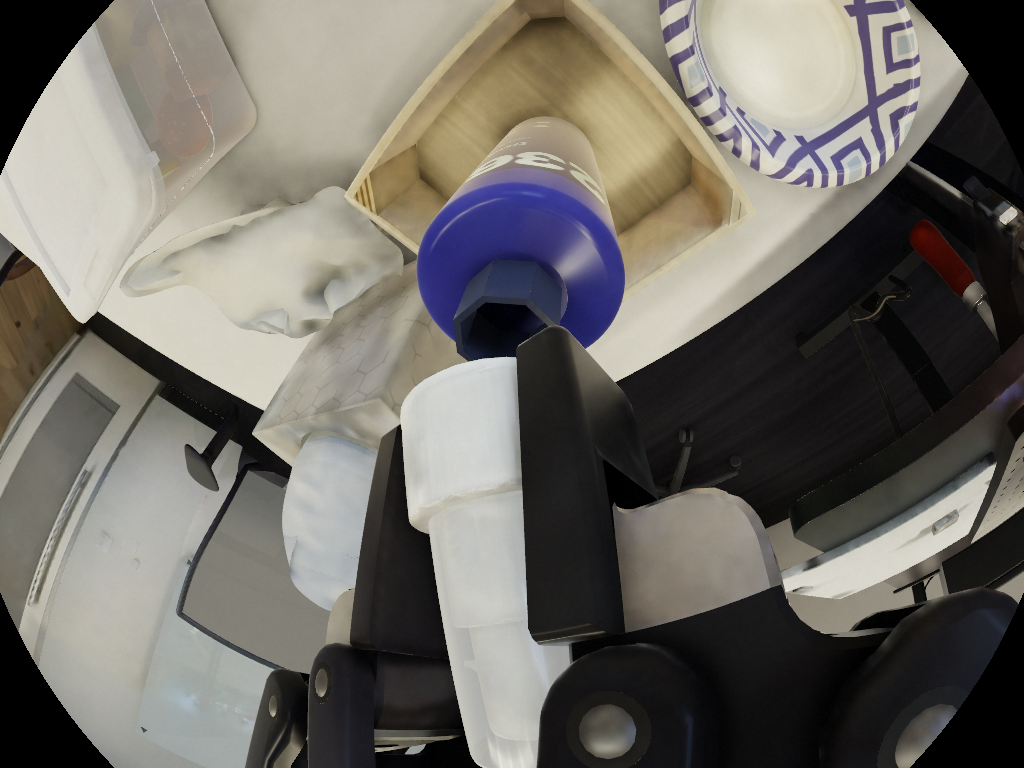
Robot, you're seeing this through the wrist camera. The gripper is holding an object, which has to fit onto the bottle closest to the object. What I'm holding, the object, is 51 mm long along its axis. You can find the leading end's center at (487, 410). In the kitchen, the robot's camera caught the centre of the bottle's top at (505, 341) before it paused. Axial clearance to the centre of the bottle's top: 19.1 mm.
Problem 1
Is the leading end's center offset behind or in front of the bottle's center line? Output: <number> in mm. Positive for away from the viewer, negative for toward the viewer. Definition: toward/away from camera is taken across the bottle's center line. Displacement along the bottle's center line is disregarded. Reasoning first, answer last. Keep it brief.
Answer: Leading end at (487, 410), bottle at (505, 341)
Gap along the axis ≈ 19.1 mm
Pushed straight on, it lands at (504, 334)
Its miss has a component of 6.2 px toward the viewer
Scale that way ≈ 3.87 px/mm
Offset = 6.2 / 3.87 = 1.6 mm
Answer: -1.6
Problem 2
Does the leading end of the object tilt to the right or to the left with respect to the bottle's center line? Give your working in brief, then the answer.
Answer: Leading end at (487, 410)
30 mm back along its center line: (524, 603)
If it were straight, that would be at (448, 600)
The difference has a component of 78.9 px to the right
At about 7.94 px/mm, that's 78.9 / 7.94 = 9.9 mm
Its back end leans asin(9.9 / 30) = 19° that way, so its leading end points to the left
Answer: left
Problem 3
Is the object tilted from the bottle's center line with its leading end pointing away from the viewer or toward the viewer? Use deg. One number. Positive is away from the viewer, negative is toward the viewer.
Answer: -7
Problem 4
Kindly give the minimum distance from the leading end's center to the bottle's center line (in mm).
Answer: 1.7
